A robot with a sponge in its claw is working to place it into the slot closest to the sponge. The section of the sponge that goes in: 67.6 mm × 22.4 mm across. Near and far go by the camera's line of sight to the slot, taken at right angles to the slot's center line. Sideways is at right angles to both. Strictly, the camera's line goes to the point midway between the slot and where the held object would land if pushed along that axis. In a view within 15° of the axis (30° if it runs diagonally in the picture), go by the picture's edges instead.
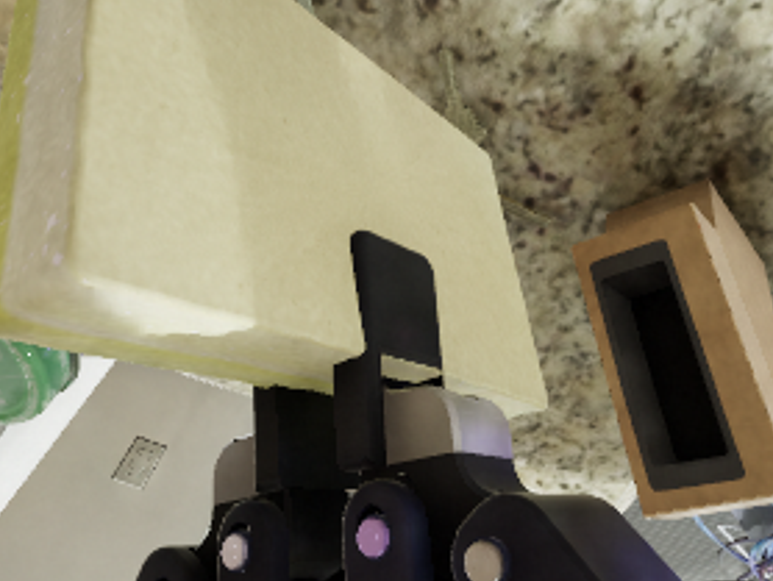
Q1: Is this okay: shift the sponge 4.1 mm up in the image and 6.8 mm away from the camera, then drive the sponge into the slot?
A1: No. That move goes the wrong way. Move the sponge 4.1 mm up in the image and 6.8 mm towards the camera. Then guide it straight in.
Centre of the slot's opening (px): x=658, y=359
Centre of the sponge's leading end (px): x=479, y=284
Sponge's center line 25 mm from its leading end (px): x=423, y=256
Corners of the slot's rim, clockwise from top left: x=598, y=280, x=663, y=258, x=729, y=454, x=652, y=469
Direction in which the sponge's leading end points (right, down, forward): [0.60, 0.32, 0.73]
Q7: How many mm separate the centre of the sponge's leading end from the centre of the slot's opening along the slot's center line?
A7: Unclear at this size: probably 105 to 134 mm. A closer look would settle it.
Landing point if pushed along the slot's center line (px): x=635, y=361
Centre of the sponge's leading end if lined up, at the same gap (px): x=509, y=280
